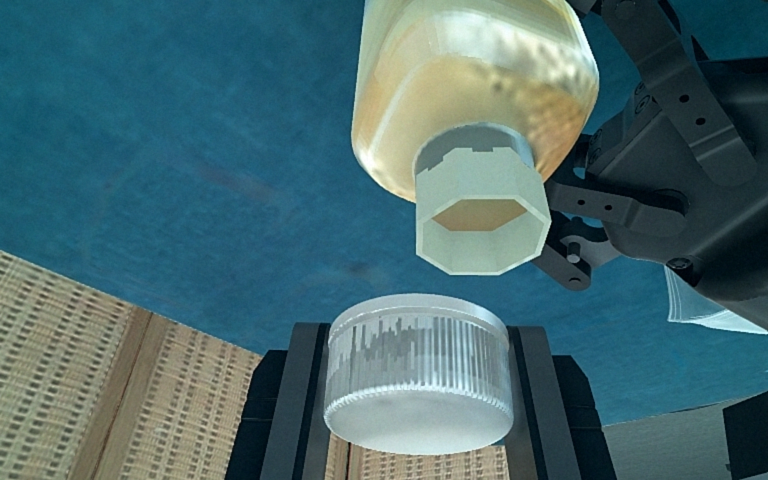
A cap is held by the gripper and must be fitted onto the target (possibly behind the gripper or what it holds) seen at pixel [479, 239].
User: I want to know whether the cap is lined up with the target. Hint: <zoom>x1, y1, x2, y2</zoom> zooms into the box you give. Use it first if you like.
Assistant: <zoom>250, 100, 630, 480</zoom>
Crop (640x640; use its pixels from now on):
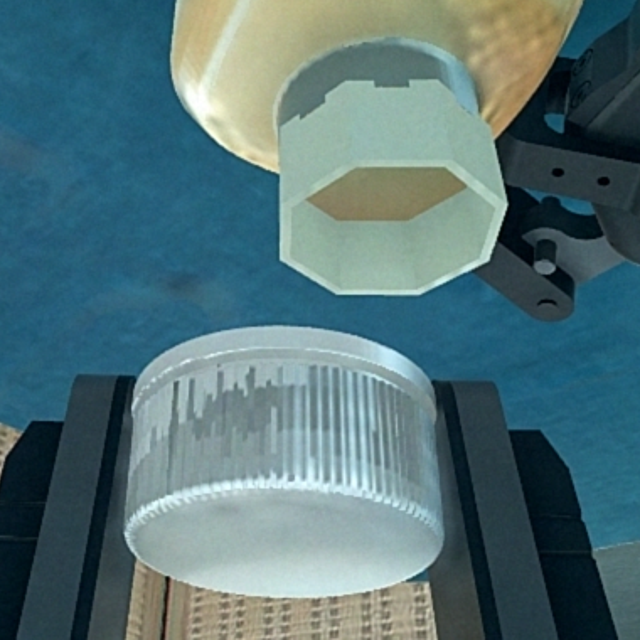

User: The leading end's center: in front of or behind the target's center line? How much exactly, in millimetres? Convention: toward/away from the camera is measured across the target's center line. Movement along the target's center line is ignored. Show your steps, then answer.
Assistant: Leading end at (282, 406), target at (387, 234)
Gap along the axis ≈ 23.2 mm
Pushed straight on, it lands at (281, 255)
Its miss has a component of 15.7 px away from the viewer
Scale that way ≈ 4.43 px/mm
Offset = 15.7 / 4.43 = 3.5 mm
Final answer: 3.5 mm behind
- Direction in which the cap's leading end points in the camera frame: [0.04, -0.78, 0.63]
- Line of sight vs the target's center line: 52 degrees
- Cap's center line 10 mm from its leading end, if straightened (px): (282, 484)
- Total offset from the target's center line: 14.9 mm
